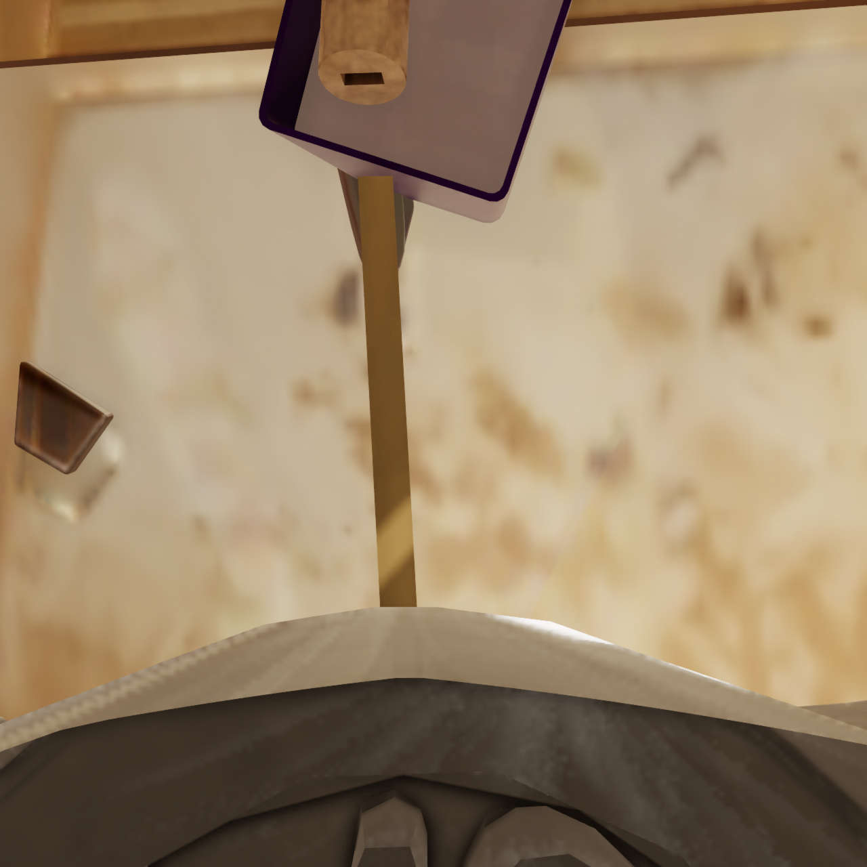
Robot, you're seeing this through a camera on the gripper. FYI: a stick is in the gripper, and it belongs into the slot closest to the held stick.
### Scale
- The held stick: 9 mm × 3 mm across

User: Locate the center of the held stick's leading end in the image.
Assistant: [375, 178]

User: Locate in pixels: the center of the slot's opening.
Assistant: [362, 78]

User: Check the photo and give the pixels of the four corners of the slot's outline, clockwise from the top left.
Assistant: [340, 73], [381, 72], [384, 84], [344, 85]

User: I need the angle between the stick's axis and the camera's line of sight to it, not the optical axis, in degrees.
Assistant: 64

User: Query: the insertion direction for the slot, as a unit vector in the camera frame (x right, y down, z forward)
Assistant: [0.03, -0.99, 0.10]

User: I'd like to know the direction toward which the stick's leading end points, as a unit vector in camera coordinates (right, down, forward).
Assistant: [-0.06, -0.99, 0.08]

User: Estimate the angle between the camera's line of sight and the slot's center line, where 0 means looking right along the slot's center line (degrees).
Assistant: 56

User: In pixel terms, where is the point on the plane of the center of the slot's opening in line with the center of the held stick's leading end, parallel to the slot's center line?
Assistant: [379, 85]

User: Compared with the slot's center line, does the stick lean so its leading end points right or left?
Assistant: left

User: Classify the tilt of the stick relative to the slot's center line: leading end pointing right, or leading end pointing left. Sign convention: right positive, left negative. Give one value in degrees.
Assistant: -5

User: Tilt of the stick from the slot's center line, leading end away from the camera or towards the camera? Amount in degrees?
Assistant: 1 degree towards

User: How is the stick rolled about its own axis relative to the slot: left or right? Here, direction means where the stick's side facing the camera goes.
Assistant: right

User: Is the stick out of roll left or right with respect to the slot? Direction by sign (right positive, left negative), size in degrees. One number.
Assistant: +10

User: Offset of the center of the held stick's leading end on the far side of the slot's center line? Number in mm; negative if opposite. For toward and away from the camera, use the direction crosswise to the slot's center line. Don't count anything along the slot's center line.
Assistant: +2

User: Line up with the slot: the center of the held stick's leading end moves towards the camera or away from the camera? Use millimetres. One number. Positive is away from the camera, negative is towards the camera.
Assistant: -2

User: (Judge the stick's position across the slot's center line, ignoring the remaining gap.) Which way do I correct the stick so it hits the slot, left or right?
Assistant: left

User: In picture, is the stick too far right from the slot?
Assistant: Yes
